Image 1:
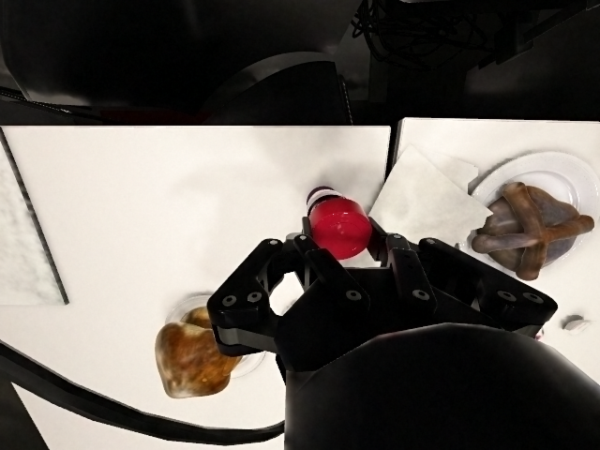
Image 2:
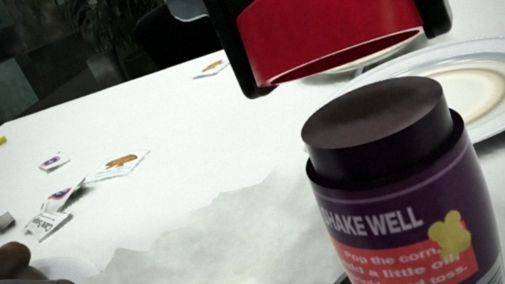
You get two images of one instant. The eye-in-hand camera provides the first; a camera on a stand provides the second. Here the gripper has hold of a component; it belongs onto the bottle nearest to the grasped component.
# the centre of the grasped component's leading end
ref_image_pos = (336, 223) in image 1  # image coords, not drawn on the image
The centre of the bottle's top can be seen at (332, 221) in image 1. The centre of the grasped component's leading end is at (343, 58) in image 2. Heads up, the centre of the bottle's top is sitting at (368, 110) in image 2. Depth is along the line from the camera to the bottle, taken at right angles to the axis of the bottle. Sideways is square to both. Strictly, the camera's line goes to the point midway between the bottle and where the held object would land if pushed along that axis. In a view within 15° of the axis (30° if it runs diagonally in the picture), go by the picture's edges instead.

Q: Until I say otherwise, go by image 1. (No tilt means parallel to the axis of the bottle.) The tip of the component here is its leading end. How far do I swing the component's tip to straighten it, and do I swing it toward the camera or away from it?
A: 20°, away from the camera
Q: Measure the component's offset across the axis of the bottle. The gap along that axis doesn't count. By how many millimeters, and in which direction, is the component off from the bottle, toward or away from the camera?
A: 1.9 mm toward the camera
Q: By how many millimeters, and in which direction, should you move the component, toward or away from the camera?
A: 1.9 mm away from the camera
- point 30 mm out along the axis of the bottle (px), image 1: (336, 230)
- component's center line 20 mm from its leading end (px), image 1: (340, 238)
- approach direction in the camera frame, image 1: [0.03, -0.27, 0.96]
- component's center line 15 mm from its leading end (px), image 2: (326, 6)
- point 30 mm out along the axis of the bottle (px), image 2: (333, 13)
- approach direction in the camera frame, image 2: [0.39, 0.85, 0.35]
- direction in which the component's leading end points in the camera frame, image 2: [0.32, 0.95, 0.00]
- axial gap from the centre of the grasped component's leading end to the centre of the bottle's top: 17.9 mm
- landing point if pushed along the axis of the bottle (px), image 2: (364, 115)
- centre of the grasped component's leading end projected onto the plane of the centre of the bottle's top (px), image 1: (333, 218)
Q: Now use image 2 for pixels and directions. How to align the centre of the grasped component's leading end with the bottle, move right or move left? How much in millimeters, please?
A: right, 1.7 mm
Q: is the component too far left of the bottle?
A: yes
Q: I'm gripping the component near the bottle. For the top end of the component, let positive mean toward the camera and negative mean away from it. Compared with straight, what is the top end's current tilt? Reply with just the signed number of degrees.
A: -21
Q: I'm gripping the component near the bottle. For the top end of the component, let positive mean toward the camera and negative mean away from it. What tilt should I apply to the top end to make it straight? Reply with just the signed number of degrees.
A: 21
